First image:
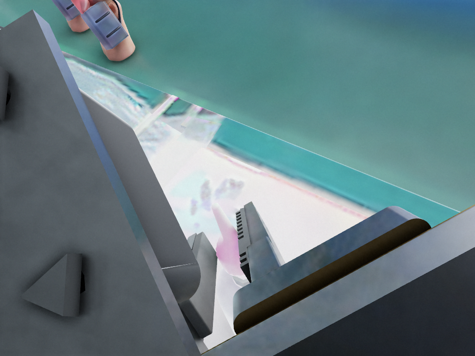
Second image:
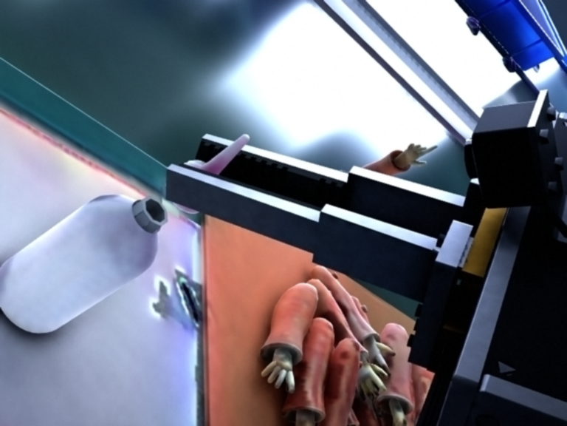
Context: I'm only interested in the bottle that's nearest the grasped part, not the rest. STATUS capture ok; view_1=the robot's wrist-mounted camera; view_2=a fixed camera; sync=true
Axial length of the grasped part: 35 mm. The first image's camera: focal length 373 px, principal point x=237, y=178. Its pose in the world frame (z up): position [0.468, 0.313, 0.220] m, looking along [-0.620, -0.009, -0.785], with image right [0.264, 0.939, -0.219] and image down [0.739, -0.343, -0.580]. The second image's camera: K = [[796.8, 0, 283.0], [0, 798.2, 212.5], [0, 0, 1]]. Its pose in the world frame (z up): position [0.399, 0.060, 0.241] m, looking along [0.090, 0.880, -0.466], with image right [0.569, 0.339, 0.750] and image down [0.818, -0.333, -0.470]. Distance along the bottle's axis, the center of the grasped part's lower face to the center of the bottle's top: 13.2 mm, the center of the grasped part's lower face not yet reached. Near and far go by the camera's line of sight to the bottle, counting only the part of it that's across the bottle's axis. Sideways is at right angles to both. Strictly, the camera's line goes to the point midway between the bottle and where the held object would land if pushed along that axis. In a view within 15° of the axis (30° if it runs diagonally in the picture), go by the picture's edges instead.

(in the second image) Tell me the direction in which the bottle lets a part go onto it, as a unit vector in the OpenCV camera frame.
[-0.75, 0.47, 0.47]

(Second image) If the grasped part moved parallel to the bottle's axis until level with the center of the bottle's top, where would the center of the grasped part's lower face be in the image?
x=159, y=212

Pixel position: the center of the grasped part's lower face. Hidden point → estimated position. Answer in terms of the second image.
x=183, y=195

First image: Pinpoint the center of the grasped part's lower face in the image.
x=241, y=258

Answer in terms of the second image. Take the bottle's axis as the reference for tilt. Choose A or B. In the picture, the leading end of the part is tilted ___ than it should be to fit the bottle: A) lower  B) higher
A

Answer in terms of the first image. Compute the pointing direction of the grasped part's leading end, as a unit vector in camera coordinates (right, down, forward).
[0.28, 0.65, 0.70]

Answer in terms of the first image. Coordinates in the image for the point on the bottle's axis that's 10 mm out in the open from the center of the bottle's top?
x=239, y=259

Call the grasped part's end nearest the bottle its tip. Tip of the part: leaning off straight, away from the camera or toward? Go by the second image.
Away

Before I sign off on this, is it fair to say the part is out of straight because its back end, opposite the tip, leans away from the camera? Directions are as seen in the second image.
No

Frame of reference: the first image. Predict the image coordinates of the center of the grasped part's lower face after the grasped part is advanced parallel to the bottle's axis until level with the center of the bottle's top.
x=248, y=270

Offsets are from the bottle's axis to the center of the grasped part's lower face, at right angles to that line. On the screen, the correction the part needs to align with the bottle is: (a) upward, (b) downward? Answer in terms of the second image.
(a) upward

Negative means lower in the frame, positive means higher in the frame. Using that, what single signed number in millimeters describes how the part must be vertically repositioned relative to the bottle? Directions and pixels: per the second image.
+1.4 mm

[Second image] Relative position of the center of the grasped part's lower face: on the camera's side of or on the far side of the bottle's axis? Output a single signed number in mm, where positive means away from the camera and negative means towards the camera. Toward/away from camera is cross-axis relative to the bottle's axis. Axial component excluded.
1.2

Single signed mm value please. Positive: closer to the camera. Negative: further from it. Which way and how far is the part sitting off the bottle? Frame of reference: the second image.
-1.2

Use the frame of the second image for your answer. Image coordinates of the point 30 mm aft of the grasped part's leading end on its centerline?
x=237, y=145

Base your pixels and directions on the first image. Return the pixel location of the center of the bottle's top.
x=244, y=268

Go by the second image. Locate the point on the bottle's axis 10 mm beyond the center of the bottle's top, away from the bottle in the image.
x=174, y=197

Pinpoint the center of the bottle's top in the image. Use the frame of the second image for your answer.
x=155, y=210

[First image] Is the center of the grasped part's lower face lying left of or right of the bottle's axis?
Right

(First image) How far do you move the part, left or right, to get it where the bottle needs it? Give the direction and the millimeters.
0.9 mm left
